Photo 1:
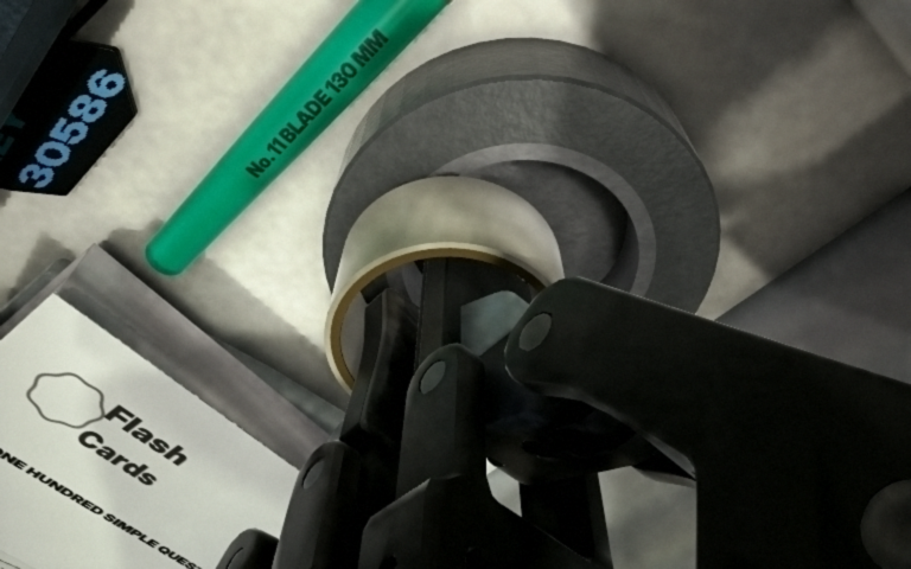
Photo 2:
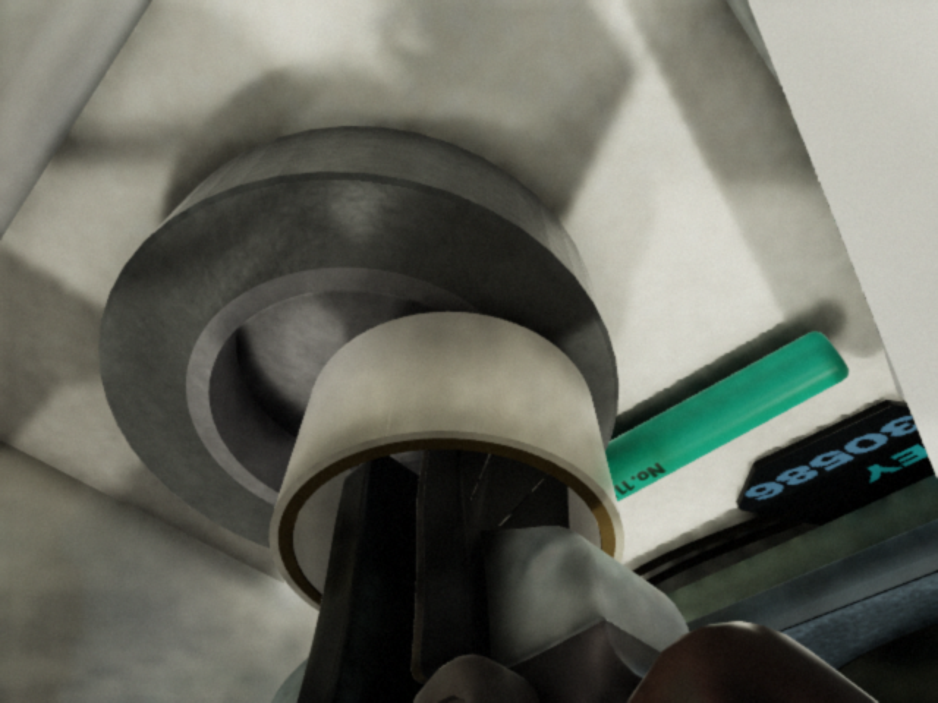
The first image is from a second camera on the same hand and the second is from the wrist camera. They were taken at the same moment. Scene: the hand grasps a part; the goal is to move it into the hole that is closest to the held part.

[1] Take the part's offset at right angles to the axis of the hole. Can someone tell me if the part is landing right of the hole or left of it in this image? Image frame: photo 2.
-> It's landing right of it.
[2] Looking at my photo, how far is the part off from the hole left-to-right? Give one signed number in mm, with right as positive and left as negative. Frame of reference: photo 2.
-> +13.9 mm
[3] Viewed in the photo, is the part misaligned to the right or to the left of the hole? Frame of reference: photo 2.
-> Right
